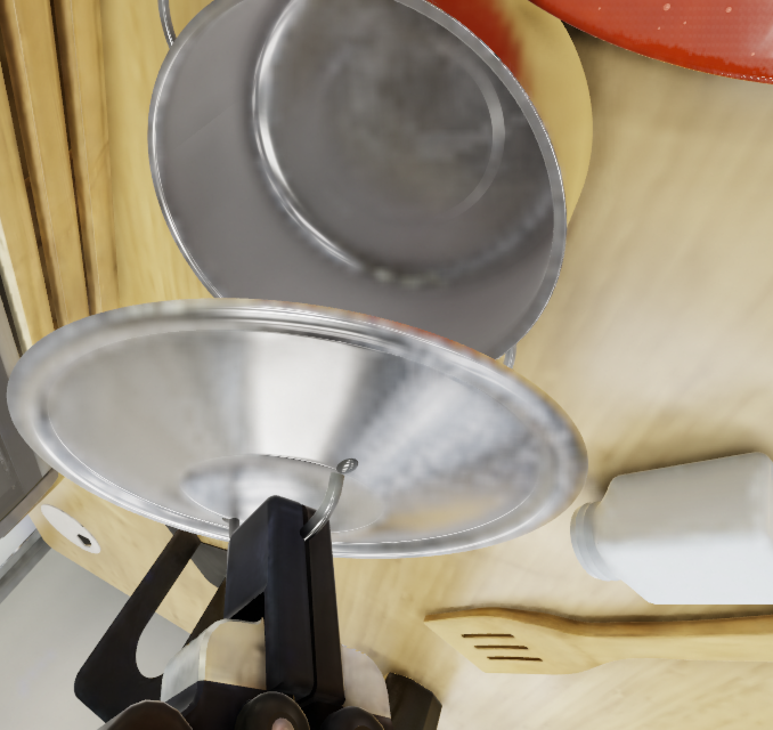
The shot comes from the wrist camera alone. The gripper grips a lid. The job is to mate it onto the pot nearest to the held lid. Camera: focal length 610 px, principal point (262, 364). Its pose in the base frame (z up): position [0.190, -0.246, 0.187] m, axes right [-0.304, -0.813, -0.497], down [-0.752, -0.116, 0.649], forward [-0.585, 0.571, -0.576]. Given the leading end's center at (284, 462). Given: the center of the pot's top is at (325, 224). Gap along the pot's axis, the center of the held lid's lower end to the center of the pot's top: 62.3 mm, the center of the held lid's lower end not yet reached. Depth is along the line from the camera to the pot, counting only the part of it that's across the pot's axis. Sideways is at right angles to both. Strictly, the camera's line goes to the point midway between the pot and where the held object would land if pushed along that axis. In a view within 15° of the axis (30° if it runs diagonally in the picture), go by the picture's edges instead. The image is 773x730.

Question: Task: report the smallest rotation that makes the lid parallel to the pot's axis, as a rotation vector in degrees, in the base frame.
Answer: [-16, 16, 0]
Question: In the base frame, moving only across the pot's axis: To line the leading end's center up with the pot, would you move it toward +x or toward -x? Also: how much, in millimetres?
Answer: +x, 24.9 mm
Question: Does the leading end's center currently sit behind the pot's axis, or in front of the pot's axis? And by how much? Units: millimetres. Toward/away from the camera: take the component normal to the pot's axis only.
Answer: behind, 9.3 mm
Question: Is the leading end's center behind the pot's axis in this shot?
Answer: yes
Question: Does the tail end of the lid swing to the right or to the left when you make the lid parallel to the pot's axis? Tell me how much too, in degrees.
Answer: left, 23°
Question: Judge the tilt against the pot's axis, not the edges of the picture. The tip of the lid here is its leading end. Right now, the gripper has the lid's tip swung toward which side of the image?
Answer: Left
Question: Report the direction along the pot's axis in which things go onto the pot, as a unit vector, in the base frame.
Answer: [0.00, 0.00, -1.00]
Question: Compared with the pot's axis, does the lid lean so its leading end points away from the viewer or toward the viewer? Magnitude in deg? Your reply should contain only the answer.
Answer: toward, 1°
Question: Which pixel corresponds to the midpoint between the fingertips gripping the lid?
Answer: (277, 520)
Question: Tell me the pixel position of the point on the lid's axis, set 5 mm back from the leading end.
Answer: (281, 482)
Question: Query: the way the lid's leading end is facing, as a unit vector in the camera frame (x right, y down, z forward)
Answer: [0.15, -0.84, 0.53]
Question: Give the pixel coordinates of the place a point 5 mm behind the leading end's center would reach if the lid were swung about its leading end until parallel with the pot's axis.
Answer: (274, 478)
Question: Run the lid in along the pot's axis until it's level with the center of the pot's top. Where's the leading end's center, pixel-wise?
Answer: (388, 300)
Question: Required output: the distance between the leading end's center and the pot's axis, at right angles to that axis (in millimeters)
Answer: 28.4 mm
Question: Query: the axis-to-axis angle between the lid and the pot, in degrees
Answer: 23°
